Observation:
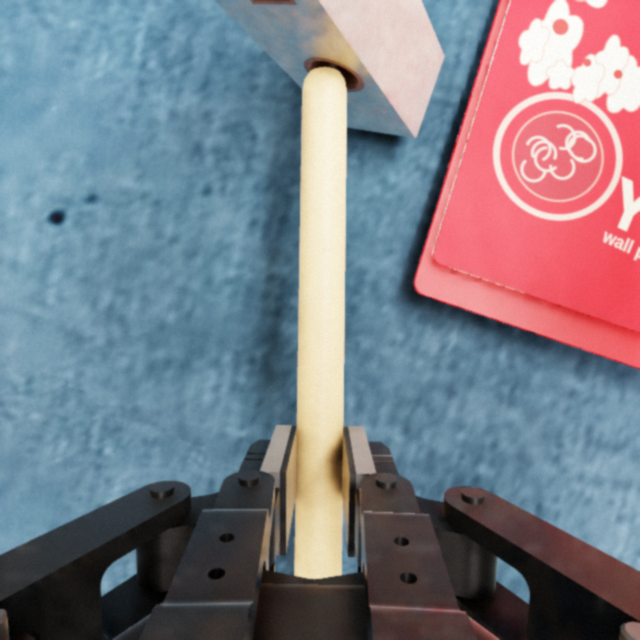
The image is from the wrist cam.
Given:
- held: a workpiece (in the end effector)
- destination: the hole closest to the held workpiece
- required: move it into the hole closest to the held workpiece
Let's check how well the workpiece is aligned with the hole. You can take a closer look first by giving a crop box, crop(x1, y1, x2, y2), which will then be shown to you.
crop(200, 30, 430, 260)
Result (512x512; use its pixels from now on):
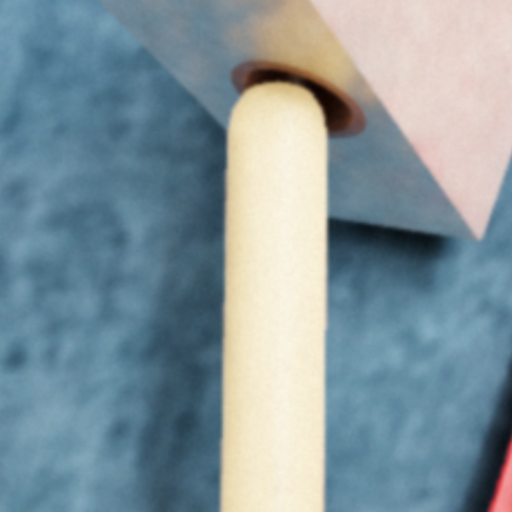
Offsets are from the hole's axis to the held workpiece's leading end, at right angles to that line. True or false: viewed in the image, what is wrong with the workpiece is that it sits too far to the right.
False
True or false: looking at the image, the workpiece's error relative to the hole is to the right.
False
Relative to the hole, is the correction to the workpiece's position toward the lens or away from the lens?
Away from the lens
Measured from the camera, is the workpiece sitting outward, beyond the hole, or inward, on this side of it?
Inward
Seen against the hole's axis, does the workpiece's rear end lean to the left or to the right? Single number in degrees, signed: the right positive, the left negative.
18
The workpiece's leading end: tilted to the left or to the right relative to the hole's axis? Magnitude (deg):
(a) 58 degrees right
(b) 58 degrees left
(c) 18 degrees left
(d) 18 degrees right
c
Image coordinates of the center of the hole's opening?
[298, 101]
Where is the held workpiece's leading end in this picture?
[277, 88]
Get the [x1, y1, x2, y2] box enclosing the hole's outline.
[243, 68, 352, 131]
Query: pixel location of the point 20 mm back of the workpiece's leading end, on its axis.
[275, 246]
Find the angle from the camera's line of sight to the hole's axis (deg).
69 degrees
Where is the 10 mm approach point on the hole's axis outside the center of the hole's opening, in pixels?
[274, 174]
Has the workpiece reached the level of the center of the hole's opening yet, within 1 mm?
yes
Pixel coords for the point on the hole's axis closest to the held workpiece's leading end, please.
[296, 107]
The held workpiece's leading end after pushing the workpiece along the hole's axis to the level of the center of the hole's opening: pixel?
[279, 82]
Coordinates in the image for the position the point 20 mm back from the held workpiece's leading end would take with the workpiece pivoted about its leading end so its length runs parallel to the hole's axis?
[229, 237]
